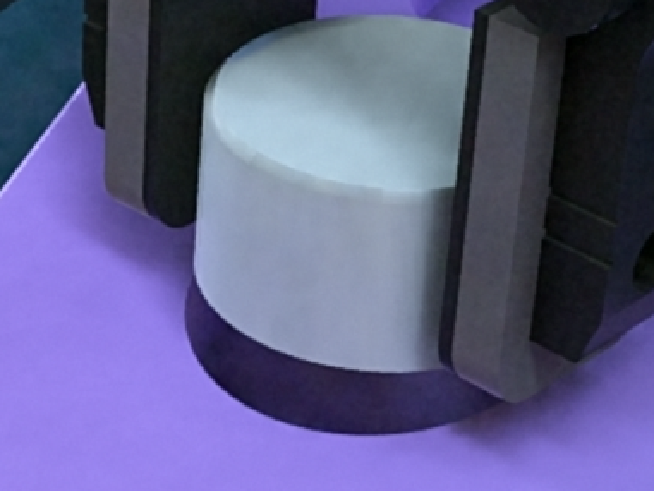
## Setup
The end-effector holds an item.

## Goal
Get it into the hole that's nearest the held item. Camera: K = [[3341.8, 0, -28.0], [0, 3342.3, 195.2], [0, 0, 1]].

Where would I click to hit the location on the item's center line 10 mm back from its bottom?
[383, 176]
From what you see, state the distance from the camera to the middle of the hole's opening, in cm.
31.6 cm
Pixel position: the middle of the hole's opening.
[377, 300]
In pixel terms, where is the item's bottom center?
[374, 269]
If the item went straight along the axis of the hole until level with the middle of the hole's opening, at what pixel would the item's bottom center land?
[376, 300]
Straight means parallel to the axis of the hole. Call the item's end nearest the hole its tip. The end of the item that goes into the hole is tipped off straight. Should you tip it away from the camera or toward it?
away
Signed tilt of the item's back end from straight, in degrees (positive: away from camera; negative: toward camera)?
+8°
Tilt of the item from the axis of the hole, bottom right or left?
left
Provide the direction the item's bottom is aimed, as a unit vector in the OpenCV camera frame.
[-0.02, 0.86, 0.51]
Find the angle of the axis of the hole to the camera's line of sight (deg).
50
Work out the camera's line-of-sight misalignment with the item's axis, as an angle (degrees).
58
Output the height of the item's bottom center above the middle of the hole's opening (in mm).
4
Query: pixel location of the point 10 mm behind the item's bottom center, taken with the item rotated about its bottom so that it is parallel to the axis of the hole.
[370, 185]
